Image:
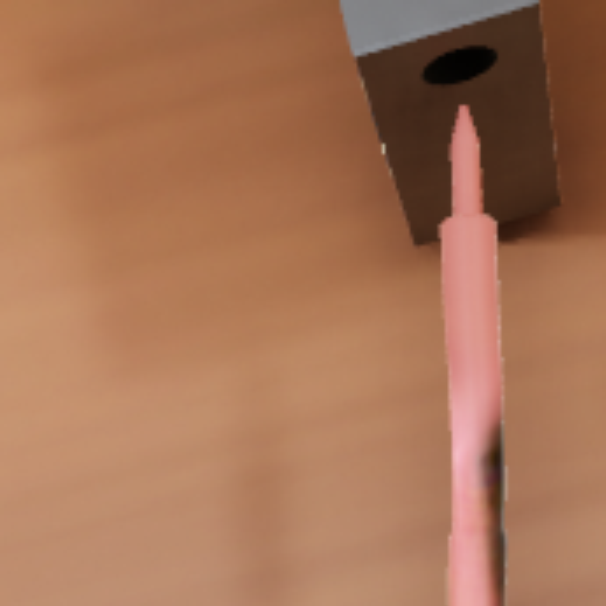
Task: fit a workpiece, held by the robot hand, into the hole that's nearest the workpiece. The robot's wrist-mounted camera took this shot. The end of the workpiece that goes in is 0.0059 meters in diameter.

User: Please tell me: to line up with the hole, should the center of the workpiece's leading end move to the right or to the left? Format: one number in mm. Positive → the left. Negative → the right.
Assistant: -0.6
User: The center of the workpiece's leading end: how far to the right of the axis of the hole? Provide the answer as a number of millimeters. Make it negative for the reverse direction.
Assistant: -0.6
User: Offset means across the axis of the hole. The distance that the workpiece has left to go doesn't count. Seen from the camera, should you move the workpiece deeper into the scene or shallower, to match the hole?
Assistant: Shallower
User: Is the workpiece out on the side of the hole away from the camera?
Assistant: Yes
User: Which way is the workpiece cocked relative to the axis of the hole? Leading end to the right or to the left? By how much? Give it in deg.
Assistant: right, 10°
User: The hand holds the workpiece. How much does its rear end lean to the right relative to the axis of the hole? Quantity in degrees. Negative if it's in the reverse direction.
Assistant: -10
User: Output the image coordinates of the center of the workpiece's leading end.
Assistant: (463, 106)
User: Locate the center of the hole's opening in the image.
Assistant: (459, 66)
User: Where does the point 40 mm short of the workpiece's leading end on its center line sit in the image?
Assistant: (486, 496)
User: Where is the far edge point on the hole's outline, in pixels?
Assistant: (463, 82)
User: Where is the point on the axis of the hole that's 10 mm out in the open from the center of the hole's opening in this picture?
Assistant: (482, 163)
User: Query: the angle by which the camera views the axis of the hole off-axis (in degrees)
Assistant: 67°
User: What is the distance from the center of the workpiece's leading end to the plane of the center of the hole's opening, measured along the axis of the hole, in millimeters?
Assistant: 2.6 mm
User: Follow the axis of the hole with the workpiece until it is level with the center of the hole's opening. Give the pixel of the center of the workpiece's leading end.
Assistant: (457, 81)
